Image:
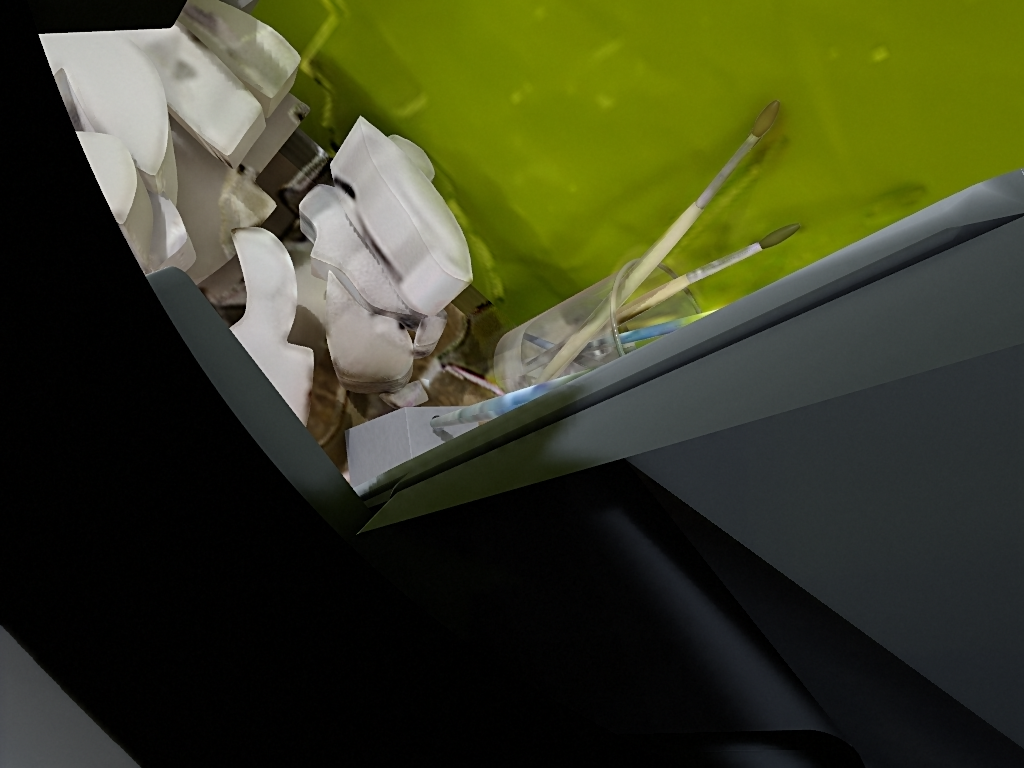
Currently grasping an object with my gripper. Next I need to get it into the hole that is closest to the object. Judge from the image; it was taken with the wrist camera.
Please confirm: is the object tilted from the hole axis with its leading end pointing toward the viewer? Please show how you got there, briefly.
Leading end at (434, 423)
50 mm back along its center line: (491, 410)
If it were straight, that would be at (527, 392)
The difference has a component of 34.8 px toward the viewer
At about 2.37 px/mm, that's 34.8 / 2.37 = 14.7 mm
Its tail end leans asin(14.7 / 50) = 17° that way, so its leading end points away from the viewer
Final answer: No
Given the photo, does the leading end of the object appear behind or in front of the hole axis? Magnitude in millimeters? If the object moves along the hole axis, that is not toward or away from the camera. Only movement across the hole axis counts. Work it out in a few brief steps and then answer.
Leading end at (434, 423), hole at (438, 423)
Gap along the axis ≈ 3.4 mm
Pushed straight in, it lands at (429, 425)
Its miss has a component of 9.0 px toward the viewer
Scale that way ≈ 2.17 px/mm
Offset = 9.0 / 2.17 = 4.1 mm
Final answer: 4.1 mm in front
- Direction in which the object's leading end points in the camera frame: [-0.44, 0.13, 0.89]
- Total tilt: 17 deg
